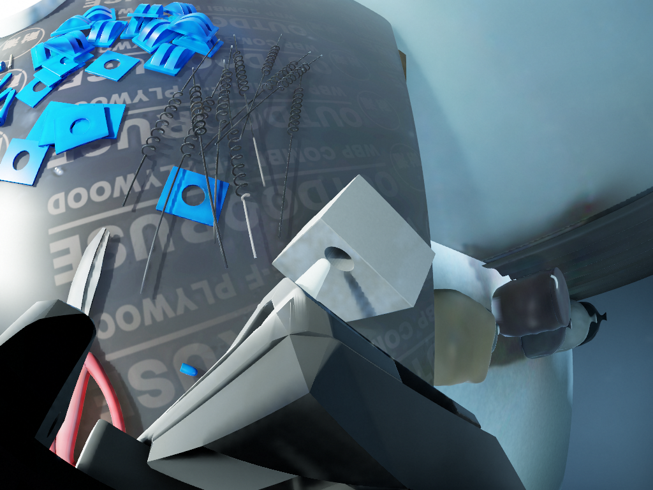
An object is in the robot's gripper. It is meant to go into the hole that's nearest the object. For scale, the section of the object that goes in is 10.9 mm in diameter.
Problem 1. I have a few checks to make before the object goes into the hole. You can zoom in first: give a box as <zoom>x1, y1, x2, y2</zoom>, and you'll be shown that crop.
<zoom>280, 180, 390, 290</zoom>
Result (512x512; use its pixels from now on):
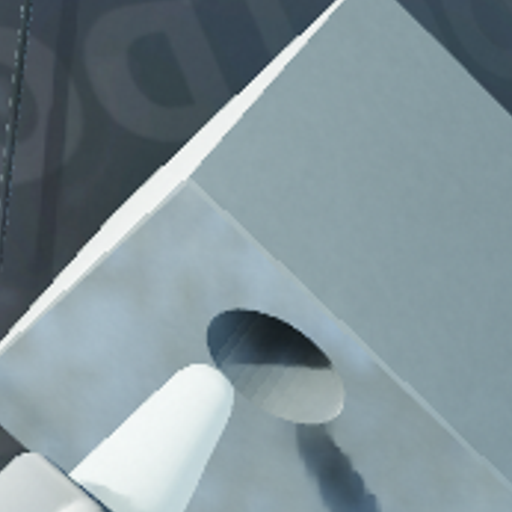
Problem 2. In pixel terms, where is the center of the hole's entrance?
[274, 368]
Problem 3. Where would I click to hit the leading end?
[214, 378]
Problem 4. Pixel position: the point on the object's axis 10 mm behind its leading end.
[161, 451]
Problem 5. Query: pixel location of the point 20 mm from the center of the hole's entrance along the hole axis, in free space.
[172, 510]
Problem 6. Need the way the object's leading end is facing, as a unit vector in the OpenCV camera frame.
[0.50, -0.66, 0.56]
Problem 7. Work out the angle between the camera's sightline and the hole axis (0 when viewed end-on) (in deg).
57
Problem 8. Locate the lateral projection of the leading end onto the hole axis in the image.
[237, 419]
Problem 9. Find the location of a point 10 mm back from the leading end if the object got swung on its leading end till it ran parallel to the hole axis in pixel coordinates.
[160, 451]
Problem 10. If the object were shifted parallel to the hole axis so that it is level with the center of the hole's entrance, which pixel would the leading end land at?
[252, 326]
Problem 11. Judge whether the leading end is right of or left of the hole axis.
left
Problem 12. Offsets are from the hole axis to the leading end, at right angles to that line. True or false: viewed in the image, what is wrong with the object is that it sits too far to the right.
False
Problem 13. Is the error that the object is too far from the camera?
No
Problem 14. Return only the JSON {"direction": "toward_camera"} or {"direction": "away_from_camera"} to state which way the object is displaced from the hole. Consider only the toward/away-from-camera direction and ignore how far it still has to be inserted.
{"direction": "toward_camera"}
